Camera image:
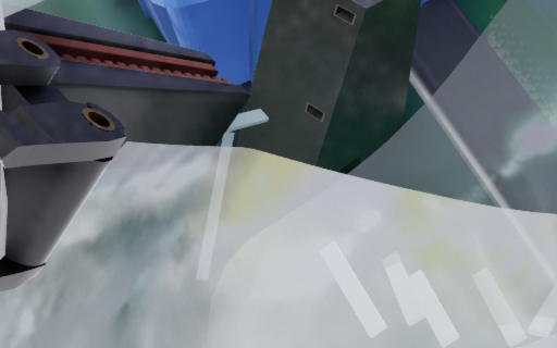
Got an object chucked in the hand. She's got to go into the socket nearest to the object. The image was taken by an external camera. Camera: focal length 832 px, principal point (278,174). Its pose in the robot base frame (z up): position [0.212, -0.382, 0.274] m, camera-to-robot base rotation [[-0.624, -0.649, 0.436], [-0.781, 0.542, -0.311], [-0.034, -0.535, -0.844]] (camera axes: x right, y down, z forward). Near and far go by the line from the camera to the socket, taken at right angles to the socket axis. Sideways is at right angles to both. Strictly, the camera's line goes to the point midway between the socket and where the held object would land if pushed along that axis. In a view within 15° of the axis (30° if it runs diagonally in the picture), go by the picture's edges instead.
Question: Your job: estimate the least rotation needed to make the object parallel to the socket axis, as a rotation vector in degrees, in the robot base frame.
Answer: [-10, -4, 5]
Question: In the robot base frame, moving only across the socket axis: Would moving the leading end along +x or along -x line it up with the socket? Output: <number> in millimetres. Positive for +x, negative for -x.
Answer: -6.4
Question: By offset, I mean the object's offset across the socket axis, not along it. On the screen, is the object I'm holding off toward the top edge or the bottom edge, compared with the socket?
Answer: top
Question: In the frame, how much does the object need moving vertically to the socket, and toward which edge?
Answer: 7.5 mm, toward the bottom edge
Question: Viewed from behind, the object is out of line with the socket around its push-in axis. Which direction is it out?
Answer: Clockwise
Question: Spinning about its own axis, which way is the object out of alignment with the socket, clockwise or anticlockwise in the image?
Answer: It's out clockwise.
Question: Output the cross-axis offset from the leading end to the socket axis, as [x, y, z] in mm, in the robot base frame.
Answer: [-6.4, 0.3, -3.8]
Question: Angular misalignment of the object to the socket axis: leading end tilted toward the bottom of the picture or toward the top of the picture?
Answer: down
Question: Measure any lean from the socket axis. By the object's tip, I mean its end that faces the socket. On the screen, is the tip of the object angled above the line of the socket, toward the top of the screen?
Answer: No
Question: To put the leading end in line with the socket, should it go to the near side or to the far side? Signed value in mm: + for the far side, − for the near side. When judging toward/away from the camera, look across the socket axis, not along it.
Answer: -0.1
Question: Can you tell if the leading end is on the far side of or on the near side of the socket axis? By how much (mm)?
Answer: far side, 0.1 mm
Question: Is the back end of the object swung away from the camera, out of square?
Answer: No
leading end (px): (263,115)
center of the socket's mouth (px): (314,112)
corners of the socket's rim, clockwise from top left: (308,103), (323,113), (321,120), (306,111)
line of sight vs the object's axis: 39.7 deg
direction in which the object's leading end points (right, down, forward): [0.61, -0.21, 0.77]
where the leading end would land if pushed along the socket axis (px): (302,92)
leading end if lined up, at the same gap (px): (276,136)
